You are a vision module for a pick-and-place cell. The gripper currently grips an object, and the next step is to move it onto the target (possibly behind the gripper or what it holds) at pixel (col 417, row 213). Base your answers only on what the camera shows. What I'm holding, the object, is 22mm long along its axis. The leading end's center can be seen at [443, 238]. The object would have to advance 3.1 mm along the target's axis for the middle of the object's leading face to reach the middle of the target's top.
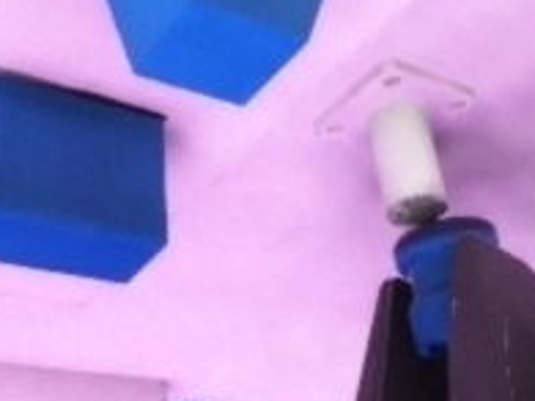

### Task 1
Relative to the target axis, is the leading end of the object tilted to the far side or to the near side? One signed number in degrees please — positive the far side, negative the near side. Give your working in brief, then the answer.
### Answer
If it were straight, the object would be seen about 67° from end-on
It's seen about 68° from end-on
Its back end leans 68 - 67 = 1° to the far side, so its leading end points to the near side
Answer: -1
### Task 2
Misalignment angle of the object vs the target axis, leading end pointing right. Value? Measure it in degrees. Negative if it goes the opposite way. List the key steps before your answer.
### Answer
Leading end at [443, 238]
10 mm back along its center line: [460, 308]
If it were straight, that would be at [460, 308]
The difference has a component of 0.1 px left
At about 7.79 px/mm, that's 0.1 / 7.79 = 0.0 mm
Its back end leans asin(0.0 / 10) = 0° that way
Answer: 0
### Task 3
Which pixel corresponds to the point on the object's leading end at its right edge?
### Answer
[495, 226]
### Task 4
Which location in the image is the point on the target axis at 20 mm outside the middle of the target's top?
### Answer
[450, 357]
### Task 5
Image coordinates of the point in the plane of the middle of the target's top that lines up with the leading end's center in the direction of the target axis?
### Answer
[438, 217]
